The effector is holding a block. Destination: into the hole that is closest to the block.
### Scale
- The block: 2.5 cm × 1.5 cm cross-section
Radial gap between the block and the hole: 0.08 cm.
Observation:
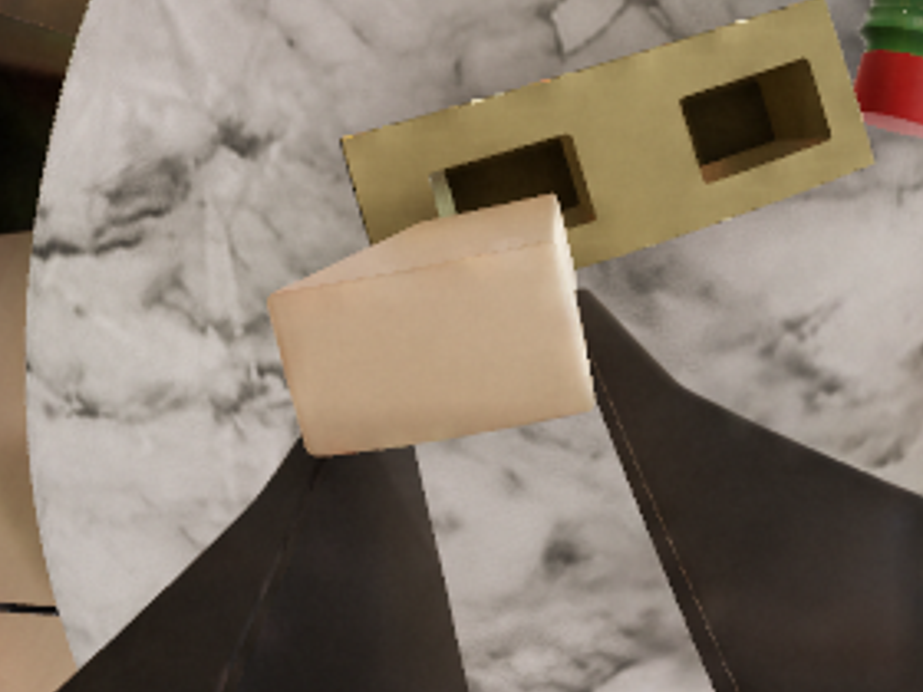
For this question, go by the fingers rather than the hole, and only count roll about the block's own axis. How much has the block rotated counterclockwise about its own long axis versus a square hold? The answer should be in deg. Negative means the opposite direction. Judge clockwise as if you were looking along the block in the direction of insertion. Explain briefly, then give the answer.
Across its leading end, its midline runs from [426, 264] to [565, 234]
Square in the fingers, that would run from [428, 271] to [563, 226]
So it's rolled about 6° clockwise
Answer: -6
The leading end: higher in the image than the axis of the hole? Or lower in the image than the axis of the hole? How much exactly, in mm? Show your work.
Leading end at [495, 249], hole at [512, 197]
Gap along the axis ≈ 2.8 mm
Pushed straight in, it lands at [495, 247]
Its miss has a component of 49.7 px down in the image
Scale that way ≈ 5.54 px/mm
Offset = 49.7 / 5.54 = 9.0 mm
Answer: lower, 9.0 mm
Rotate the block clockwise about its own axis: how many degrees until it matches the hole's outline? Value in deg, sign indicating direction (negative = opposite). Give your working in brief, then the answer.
Across its leading end, its midline runs from [426, 264] to [565, 234]
Matched to the hole, that would run from [427, 268] to [564, 229]
So it's rolled about 3° clockwise
Answer: -3
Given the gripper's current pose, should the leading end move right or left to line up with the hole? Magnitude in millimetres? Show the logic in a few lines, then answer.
Leading end at [495, 249], hole at [512, 197]
Gap along the axis ≈ 2.8 mm
Pushed straight in, it lands at [495, 247]
Its miss has a component of 16.9 px left
Scale that way ≈ 5.65 px/mm
Offset = 16.9 / 5.65 = 3.0 mm
Answer: right, 3.0 mm
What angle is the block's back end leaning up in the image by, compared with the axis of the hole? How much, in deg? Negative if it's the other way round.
1
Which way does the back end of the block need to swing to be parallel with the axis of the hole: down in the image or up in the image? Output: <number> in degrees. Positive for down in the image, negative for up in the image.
1
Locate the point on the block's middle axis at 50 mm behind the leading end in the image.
[461, 302]
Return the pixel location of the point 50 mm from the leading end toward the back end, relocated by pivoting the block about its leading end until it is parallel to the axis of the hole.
[488, 311]
